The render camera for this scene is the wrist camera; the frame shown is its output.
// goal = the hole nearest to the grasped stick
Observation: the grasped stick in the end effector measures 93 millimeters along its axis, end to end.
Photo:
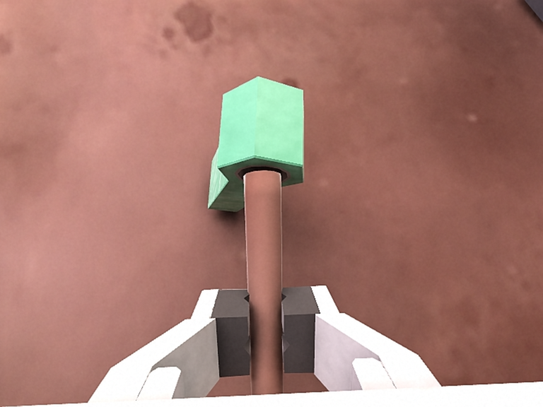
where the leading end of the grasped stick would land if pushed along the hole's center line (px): (262, 167)
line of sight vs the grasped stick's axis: 74 deg
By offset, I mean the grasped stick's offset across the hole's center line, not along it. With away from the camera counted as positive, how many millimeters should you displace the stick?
7 mm
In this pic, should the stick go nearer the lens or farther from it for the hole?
Farther
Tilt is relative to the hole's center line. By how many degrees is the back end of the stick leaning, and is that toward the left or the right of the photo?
4°, toward the right.
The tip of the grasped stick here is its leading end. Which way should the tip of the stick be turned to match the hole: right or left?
Right
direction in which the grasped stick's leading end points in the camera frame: [-0.03, -0.98, 0.17]
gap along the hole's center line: 3 mm
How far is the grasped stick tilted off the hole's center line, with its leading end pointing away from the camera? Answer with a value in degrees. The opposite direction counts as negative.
-4
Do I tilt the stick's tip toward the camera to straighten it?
No.
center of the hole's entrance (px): (262, 175)
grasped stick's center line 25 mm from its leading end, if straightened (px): (259, 256)
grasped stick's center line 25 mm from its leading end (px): (264, 256)
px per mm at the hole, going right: 2.9
